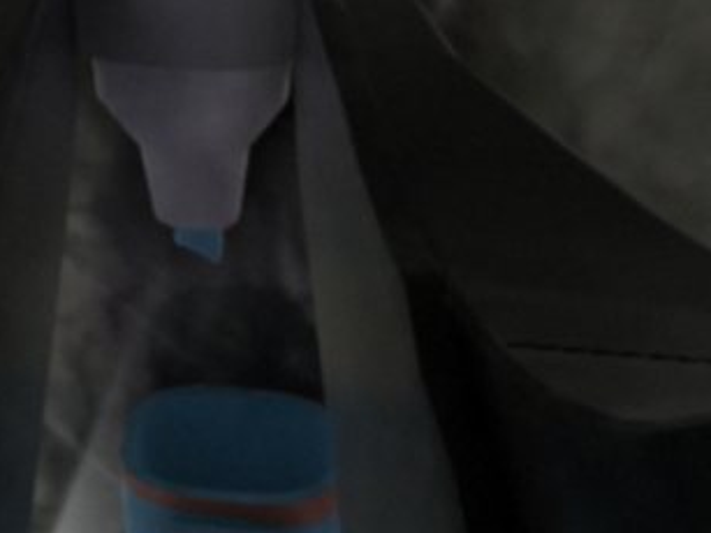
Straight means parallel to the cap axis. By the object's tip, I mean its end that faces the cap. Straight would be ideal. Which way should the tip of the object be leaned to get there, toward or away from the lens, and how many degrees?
Toward the lens, 3°
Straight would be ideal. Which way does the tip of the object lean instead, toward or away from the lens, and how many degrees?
Away from the lens, 3°
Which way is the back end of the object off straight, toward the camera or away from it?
Toward the camera, by 3°.
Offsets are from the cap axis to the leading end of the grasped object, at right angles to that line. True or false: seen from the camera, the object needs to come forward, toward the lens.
True
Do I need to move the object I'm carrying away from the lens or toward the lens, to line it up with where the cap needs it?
I need to move it toward the lens.
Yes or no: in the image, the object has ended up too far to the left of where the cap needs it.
Yes
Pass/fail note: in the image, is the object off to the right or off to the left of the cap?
Off to the left
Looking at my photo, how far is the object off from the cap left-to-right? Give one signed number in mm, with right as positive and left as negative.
-2.0 mm
